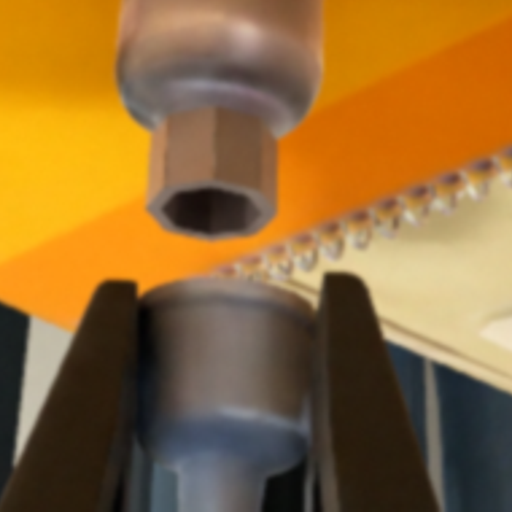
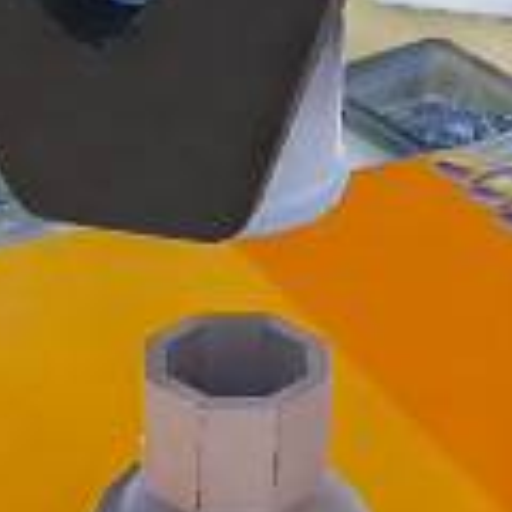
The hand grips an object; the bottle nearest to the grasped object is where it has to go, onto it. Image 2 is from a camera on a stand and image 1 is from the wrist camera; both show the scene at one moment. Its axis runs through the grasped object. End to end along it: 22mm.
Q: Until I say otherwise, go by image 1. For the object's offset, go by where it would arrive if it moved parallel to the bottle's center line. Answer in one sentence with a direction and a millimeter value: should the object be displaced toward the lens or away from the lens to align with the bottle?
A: It should be displaced 2.7 mm away from the lens.
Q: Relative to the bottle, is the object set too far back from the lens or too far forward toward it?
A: Too far forward toward the lens, 2.7 mm.
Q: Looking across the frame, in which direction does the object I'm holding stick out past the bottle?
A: To the right.
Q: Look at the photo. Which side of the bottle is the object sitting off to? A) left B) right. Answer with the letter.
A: B
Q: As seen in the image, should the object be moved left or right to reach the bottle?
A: Left
